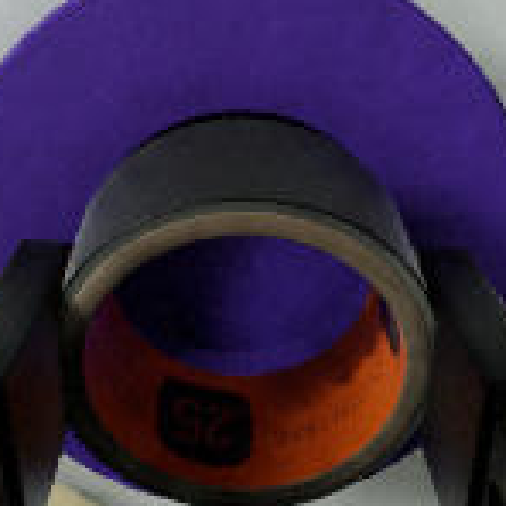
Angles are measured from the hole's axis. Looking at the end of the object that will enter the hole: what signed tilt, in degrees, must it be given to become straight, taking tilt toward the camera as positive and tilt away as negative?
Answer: -8°
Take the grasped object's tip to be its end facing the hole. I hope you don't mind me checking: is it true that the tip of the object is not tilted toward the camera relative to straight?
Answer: No
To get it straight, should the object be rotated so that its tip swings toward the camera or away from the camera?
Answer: Away from the camera
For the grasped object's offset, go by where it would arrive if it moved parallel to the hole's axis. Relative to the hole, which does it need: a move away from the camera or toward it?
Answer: away
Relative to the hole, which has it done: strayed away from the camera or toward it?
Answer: toward
